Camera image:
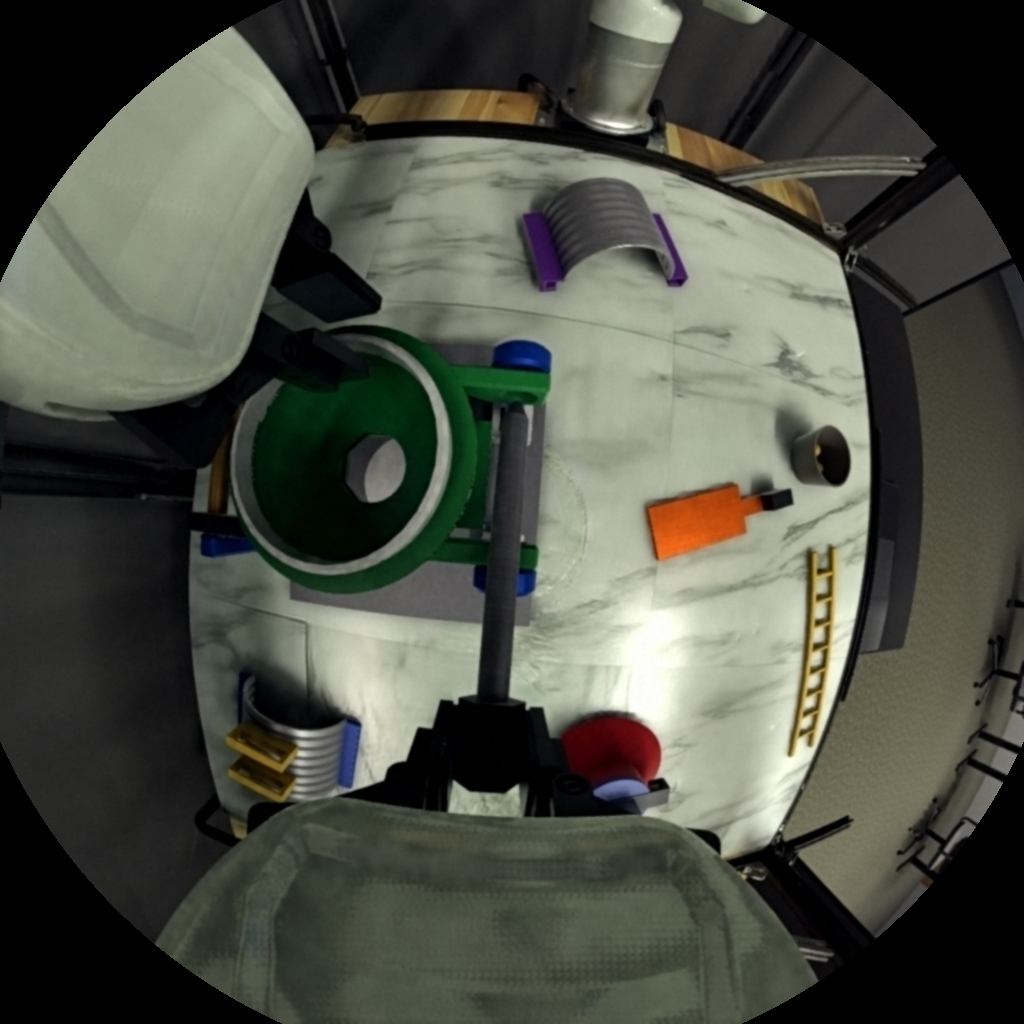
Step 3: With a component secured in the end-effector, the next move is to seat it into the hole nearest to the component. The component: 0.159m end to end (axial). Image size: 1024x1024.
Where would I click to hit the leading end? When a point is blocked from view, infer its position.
[516, 402]
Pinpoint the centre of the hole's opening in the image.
[518, 397]
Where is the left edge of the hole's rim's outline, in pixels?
[501, 395]
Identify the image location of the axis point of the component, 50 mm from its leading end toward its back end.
[508, 506]
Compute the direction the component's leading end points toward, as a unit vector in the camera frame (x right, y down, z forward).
[0.08, -0.95, 0.31]
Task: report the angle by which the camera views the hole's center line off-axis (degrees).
72 degrees
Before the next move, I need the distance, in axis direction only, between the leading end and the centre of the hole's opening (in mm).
3.5 mm
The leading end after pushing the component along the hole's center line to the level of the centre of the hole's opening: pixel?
[517, 395]
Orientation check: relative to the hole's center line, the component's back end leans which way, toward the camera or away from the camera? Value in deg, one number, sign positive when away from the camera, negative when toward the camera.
-17
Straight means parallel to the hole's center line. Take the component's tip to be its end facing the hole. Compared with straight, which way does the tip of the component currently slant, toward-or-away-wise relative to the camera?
Away from the camera
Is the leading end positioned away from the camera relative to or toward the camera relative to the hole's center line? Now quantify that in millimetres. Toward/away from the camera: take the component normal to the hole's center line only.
toward, 1.9 mm
